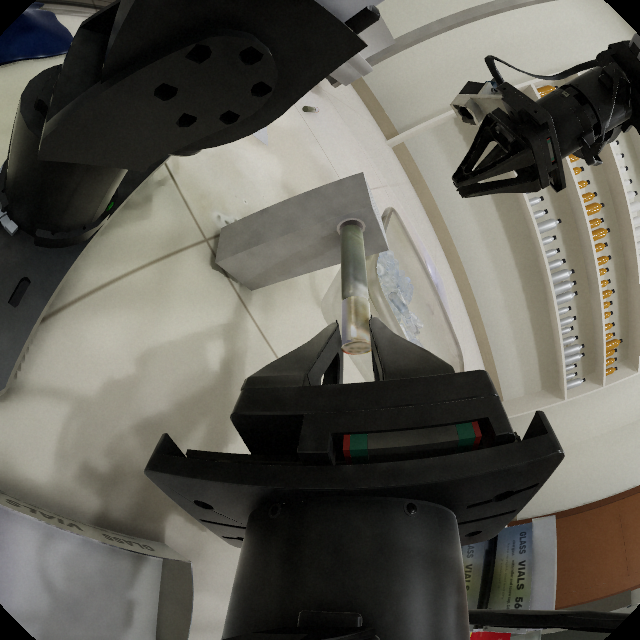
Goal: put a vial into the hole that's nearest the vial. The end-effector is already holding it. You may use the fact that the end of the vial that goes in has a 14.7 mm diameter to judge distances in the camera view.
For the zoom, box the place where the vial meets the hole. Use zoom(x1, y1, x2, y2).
zoom(290, 200, 410, 320)
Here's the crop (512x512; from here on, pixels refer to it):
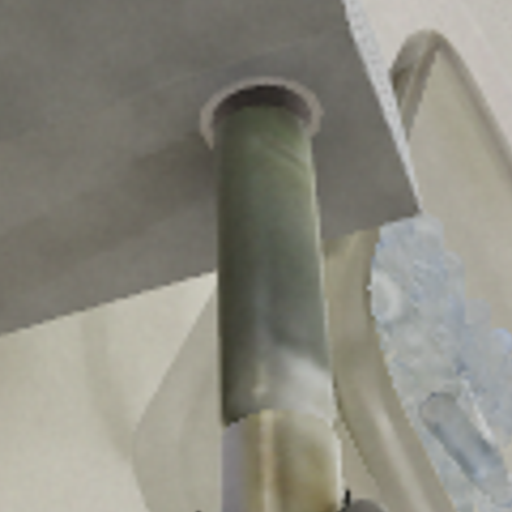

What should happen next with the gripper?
Swing the vial's back end 4° to the right and 6° further from the camera, pivoting on its leading end. Move the vial 2 mm nearer to the camera. Then push it straight in.

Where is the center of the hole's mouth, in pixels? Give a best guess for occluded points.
[260, 119]

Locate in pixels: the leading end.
[261, 136]

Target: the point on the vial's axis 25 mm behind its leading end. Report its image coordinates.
[269, 258]

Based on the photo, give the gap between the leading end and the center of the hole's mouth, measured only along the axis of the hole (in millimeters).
1

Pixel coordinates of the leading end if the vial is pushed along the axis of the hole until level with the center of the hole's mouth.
[260, 130]

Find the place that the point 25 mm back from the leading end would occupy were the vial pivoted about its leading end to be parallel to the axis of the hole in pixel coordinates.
[282, 268]
